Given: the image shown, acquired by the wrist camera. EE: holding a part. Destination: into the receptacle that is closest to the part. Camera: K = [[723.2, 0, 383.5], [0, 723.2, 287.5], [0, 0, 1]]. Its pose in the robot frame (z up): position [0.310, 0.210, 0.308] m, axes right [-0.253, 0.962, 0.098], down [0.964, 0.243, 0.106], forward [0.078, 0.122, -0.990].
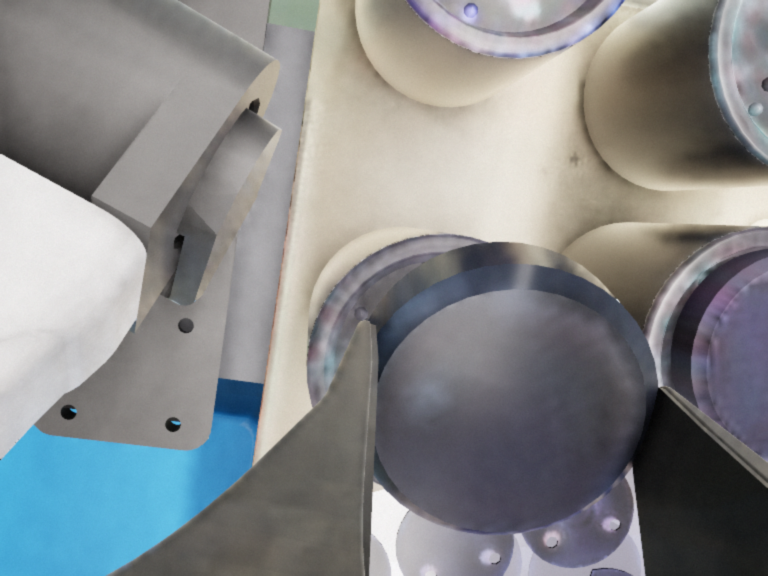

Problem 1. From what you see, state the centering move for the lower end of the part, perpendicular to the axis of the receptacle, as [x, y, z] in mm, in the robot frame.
[8.4, -1.3, 0.0]
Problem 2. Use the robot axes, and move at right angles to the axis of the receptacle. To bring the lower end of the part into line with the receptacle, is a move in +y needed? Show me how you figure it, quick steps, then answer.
Move right ≈ -3.4 mm, along [-0.25, 0.97, 0.00]
Move down in the image ≈ 7.8 mm, along [0.97, 0.25, 0.00]
y: -3.4 × 0.97 + 7.8 × 0.25 = -1.3 mm
Final answer: no
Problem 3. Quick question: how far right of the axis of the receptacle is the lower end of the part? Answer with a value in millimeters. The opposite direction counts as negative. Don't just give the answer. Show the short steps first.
Leading end at (493, 375), receptacle at (442, 369)
Gap along the axis ≈ 41.7 mm
Pushed straight in, it lands at (454, 340)
Its miss has a component of 12.5 px right
Scale that way ≈ 3.69 px/mm
Offset = 12.5 / 3.69 = 3.4 mm
Final answer: 3.4
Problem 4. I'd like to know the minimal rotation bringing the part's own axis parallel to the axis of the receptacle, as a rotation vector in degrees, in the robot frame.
[-1, -14, 0]
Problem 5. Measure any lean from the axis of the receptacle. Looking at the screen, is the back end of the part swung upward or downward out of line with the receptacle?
downward
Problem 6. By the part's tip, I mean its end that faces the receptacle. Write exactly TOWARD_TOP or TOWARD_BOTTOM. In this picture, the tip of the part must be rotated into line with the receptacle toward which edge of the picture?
TOWARD_BOTTOM
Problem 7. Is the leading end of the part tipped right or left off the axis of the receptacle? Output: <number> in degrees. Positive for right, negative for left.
4
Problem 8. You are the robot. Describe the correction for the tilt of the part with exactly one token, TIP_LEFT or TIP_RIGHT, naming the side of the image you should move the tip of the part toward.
TIP_LEFT
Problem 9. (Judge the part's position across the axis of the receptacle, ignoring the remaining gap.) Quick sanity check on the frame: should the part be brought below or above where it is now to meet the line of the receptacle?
Below
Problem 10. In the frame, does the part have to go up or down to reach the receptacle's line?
It has to go down in the frame.
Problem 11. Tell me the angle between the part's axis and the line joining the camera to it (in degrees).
28
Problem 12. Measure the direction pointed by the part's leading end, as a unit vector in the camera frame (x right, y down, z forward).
[-0.02, -0.34, 0.94]
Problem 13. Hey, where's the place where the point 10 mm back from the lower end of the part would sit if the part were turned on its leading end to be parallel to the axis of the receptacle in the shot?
(506, 387)
